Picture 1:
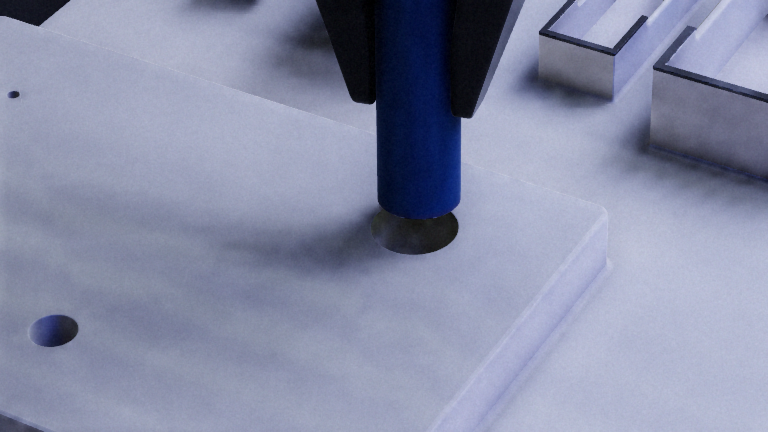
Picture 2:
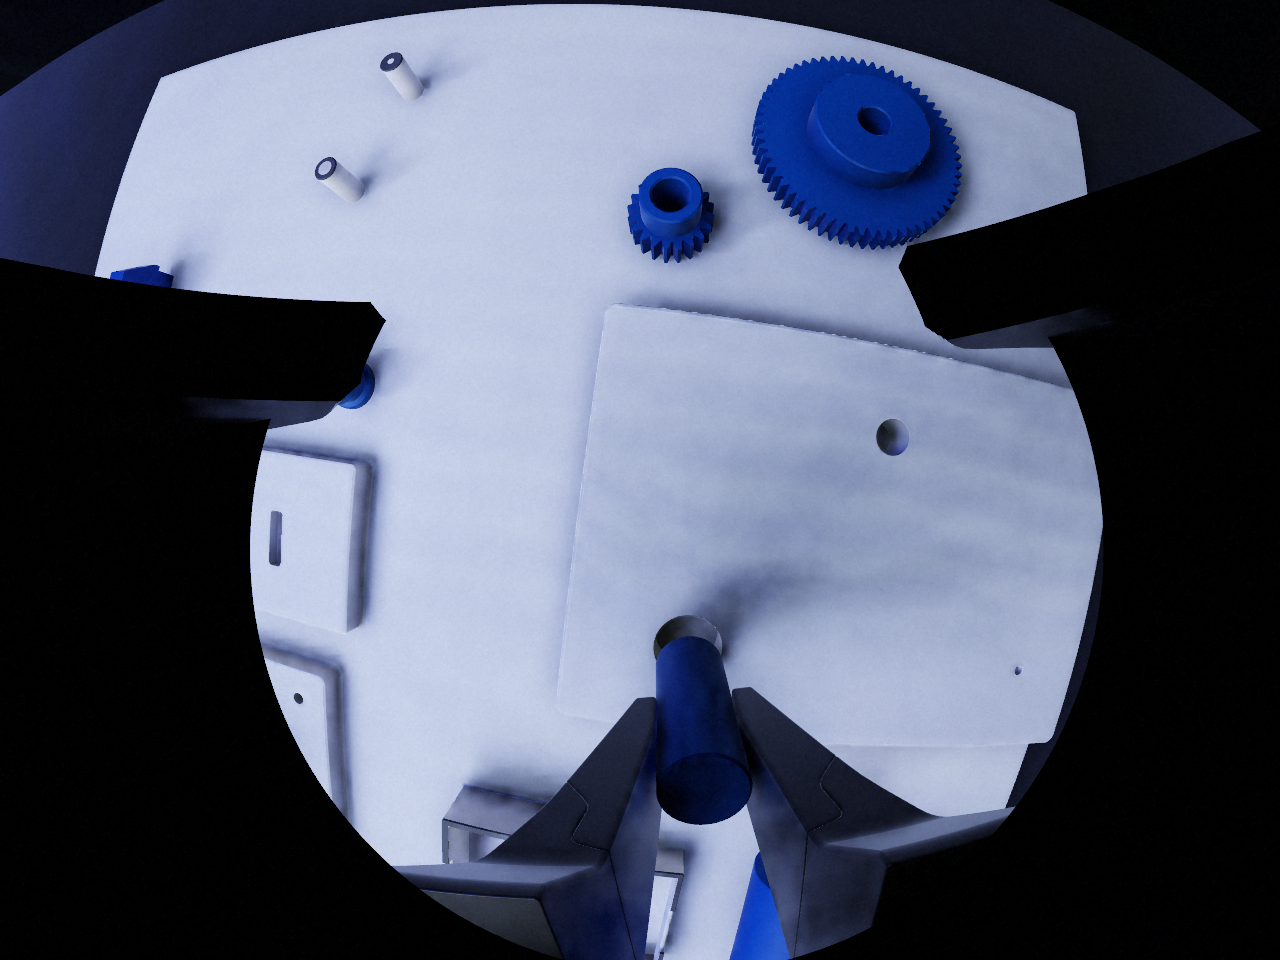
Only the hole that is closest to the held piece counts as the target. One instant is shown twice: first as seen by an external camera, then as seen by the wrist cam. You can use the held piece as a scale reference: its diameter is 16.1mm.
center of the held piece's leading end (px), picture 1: (419, 199)
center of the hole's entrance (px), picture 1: (414, 226)
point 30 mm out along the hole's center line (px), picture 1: (411, 99)
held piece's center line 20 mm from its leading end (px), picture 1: (418, 108)
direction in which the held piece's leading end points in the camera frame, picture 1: [0.01, 0.85, 0.52]
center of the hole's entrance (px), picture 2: (687, 647)
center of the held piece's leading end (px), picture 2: (689, 665)
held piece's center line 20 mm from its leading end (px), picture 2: (694, 706)
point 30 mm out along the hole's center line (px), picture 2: (692, 694)
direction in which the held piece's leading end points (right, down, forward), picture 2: [0.02, -0.14, 0.99]
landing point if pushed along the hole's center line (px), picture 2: (688, 659)
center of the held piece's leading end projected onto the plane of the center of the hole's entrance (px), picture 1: (419, 217)
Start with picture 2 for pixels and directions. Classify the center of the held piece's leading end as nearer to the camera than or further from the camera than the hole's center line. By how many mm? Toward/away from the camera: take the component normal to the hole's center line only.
3.1 mm further
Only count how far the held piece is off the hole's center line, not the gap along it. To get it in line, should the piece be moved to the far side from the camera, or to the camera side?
To the camera side, 3.1 mm.
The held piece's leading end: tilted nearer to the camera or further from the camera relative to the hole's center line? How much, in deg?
6° nearer
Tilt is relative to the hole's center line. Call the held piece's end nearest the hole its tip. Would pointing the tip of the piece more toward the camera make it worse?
Yes
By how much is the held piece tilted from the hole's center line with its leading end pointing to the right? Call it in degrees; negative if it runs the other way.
-1
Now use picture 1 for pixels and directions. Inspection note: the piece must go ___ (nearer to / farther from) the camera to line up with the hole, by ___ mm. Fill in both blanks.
Nearer to, 3.0 mm
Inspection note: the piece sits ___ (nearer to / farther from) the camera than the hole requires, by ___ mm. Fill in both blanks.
Farther from, 3.0 mm
